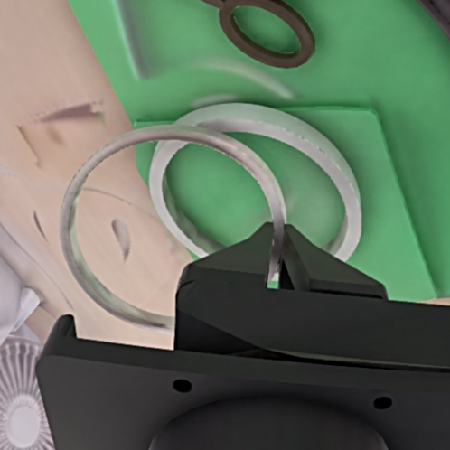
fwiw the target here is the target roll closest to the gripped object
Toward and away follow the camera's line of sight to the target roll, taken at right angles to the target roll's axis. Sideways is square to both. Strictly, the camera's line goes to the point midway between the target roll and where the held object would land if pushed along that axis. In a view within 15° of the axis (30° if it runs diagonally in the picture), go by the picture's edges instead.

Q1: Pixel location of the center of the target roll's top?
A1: (253, 210)

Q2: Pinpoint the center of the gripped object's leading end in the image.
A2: (172, 228)

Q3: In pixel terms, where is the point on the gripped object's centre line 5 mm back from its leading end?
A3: (169, 233)

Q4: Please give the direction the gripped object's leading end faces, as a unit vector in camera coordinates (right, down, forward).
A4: [-0.02, -0.42, 0.91]

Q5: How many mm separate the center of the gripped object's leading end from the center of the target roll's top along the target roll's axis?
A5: 18.3 mm

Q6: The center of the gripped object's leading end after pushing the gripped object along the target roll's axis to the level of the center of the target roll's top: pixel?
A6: (187, 195)

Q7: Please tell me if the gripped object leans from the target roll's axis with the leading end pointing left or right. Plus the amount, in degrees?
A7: left, 1°

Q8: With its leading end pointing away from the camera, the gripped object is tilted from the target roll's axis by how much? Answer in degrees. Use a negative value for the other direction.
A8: 26

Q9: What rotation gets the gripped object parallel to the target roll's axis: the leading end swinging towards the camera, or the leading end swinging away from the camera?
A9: towards

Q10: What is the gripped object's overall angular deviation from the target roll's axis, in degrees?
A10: 26°
